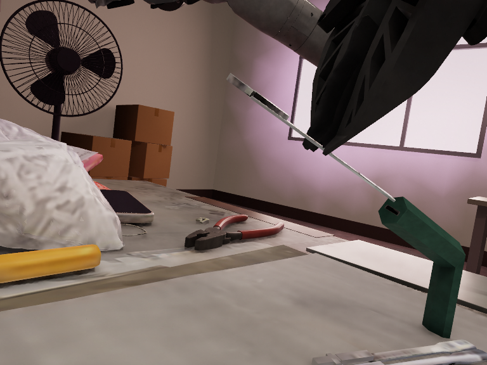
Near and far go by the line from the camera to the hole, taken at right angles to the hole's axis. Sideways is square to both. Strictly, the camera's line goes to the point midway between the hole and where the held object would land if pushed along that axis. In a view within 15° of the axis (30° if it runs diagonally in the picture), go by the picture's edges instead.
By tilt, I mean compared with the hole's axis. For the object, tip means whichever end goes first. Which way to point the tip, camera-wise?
Away from the camera.
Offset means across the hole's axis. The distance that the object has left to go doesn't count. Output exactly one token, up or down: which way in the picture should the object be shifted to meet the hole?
down
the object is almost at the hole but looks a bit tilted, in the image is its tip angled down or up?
its tip is angled up.
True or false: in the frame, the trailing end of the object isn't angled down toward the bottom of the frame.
False
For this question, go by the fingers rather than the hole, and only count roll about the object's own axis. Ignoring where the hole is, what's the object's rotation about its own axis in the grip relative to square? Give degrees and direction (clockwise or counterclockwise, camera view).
21.3° clockwise
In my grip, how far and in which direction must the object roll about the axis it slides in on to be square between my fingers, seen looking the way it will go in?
21.3° counterclockwise
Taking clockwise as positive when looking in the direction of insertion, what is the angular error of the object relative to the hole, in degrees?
9.6°
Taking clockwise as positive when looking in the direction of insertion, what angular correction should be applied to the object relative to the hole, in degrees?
-9.6°
